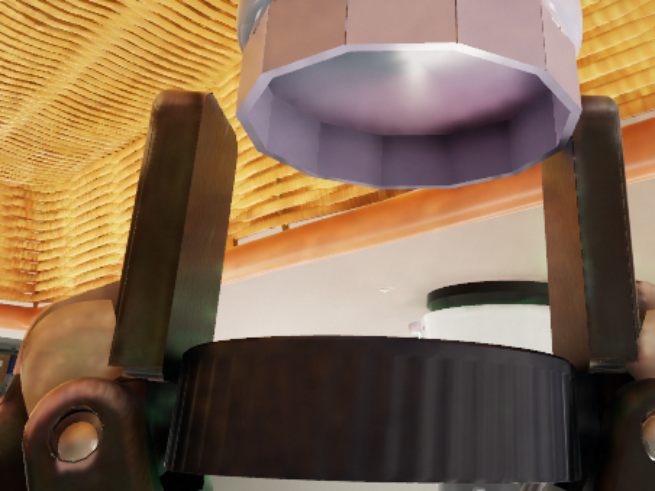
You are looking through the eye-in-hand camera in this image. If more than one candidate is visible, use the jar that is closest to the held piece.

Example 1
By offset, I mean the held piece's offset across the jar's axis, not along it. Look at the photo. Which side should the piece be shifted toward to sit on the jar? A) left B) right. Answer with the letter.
B

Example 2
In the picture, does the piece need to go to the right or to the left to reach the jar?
It needs to go to the right.

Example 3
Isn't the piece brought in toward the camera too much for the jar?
No

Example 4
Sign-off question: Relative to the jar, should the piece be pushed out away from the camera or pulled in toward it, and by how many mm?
In toward the camera, 14 mm
